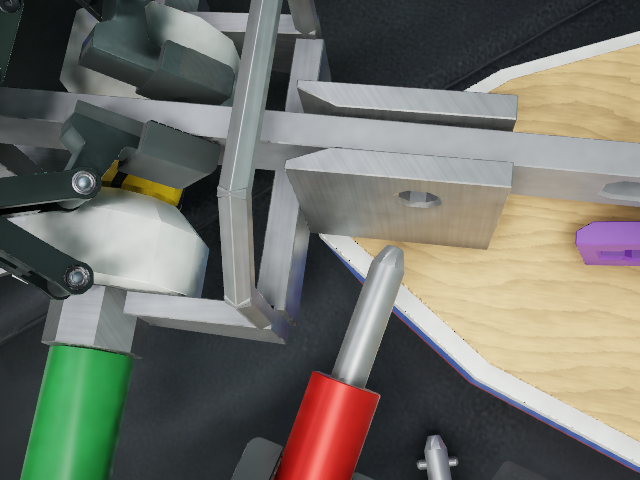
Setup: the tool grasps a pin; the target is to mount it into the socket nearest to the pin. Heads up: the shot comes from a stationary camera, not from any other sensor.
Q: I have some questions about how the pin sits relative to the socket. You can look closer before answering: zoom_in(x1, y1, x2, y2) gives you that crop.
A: zoom_in(300, 170, 520, 390)
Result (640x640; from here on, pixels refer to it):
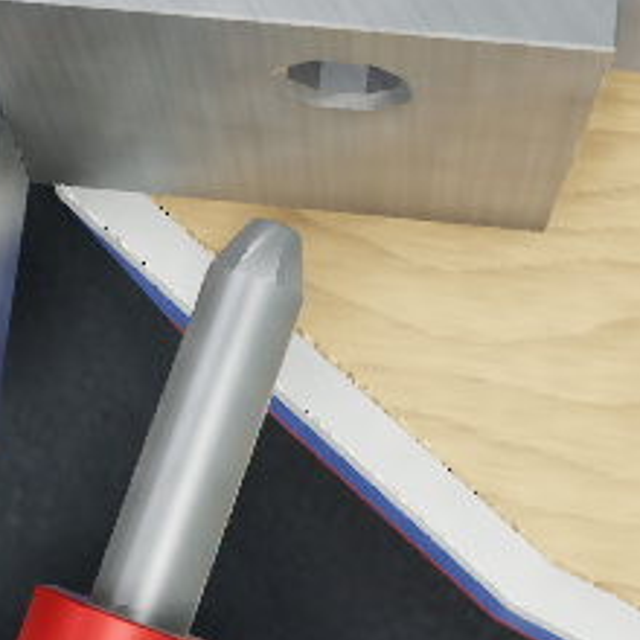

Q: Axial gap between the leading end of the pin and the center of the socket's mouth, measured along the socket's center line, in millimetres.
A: 11.4 mm

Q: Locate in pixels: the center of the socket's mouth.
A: (342, 84)

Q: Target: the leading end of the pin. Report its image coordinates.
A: (277, 225)

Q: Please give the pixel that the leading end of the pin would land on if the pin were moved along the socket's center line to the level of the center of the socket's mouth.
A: (292, 92)

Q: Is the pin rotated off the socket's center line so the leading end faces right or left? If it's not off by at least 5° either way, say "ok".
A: Right

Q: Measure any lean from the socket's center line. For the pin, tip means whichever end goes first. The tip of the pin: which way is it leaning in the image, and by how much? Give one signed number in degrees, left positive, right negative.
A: -13°

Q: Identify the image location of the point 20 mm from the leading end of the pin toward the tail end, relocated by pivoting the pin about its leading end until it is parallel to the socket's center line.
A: (249, 470)

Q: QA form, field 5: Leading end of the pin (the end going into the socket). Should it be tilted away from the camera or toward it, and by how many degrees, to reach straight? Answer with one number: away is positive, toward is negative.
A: 6°

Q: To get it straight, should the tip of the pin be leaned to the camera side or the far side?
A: Lean it 6° to the far side.

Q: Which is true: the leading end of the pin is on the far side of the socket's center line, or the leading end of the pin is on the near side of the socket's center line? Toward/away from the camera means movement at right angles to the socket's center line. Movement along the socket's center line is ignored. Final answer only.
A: Far side
